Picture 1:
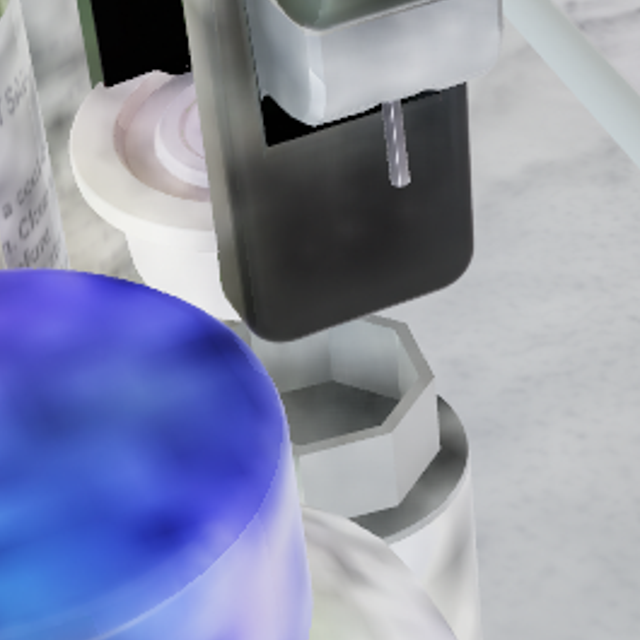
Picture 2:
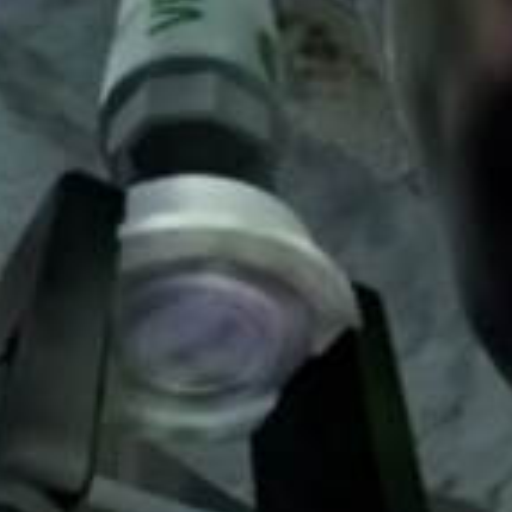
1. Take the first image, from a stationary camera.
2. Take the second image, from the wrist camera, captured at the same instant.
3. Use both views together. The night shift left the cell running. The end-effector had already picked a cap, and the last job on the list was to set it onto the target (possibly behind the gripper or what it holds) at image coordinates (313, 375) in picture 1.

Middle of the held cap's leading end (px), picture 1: (282, 224)
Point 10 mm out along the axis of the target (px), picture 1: (304, 295)
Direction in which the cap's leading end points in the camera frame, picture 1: [0.18, 0.77, 0.62]
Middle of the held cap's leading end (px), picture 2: (193, 270)
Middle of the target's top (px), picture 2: (191, 178)
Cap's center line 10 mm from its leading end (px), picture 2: (195, 330)
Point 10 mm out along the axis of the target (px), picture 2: (191, 228)
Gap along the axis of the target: 19 mm
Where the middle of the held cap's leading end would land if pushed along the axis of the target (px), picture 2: (194, 170)
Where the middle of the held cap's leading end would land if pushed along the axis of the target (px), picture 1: (301, 383)
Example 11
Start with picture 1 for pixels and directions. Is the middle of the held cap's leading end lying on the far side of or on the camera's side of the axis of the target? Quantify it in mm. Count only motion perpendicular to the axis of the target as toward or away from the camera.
Camera's side, 1 mm
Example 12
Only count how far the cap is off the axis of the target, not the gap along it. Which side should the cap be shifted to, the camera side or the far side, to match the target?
The far side, 1 mm.
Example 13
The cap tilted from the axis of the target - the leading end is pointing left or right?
Right
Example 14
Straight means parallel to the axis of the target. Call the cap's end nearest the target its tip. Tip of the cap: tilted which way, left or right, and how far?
4.0° to the right
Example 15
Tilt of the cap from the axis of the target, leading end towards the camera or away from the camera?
Away
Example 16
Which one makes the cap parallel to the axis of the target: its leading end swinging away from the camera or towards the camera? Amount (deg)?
Towards, 1.6°
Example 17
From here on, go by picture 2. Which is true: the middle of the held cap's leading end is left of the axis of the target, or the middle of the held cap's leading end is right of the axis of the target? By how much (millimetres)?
0 mm
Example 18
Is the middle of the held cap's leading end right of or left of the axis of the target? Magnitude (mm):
0 mm
